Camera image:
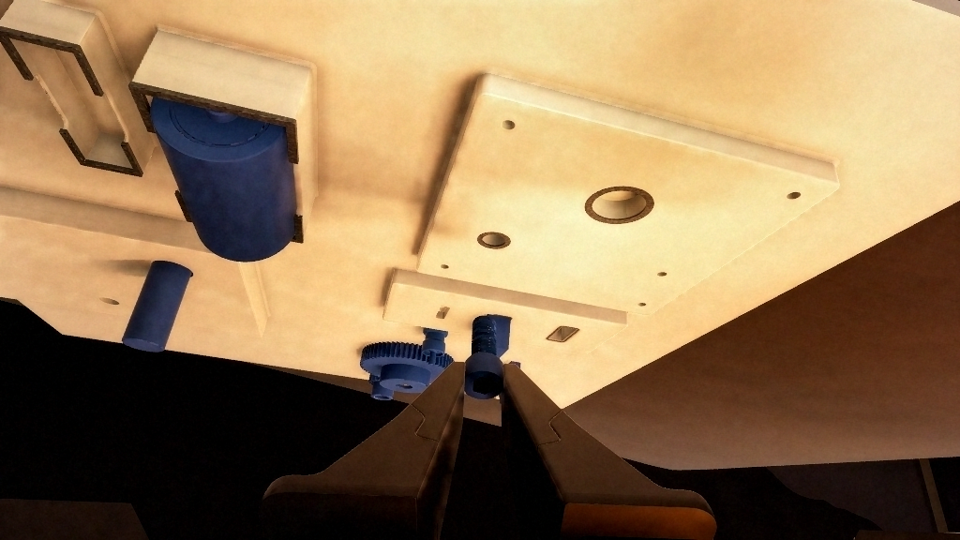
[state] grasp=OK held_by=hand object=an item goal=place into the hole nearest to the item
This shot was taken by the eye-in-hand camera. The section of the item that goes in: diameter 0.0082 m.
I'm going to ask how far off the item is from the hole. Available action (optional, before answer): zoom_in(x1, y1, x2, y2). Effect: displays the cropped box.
zoom_in(320, 170, 600, 450)
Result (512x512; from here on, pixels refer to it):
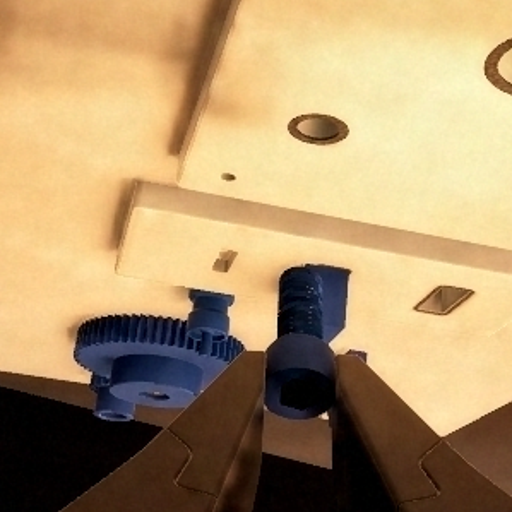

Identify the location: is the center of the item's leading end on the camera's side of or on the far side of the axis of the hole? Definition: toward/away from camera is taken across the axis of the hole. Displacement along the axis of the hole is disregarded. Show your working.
Leading end at (300, 281), hole at (318, 129)
Gap along the axis ≈ 34.4 mm
Pushed straight in, it lands at (314, 122)
Its miss has a component of 6.7 px towards the camera
Scale that way ≈ 2.48 px/mm
Offset = 6.7 / 2.48 = 2.7 mm
Answer: camera's side

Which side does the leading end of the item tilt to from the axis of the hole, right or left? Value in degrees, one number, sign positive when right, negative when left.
-2

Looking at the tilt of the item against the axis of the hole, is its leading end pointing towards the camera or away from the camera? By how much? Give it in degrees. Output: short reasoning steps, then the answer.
If it were straight, the item would be seen about 69° from end-on
It's seen about 42° from end-on
Its tail end leans 69 - 42 = 27° towards the camera, so its leading end points away from the camera
Answer: away, 27°
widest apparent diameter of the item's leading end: 43 px
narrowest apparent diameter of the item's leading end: 33 px
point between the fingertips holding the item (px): (306, 368)
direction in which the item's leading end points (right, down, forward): [0.02, -0.59, 0.81]
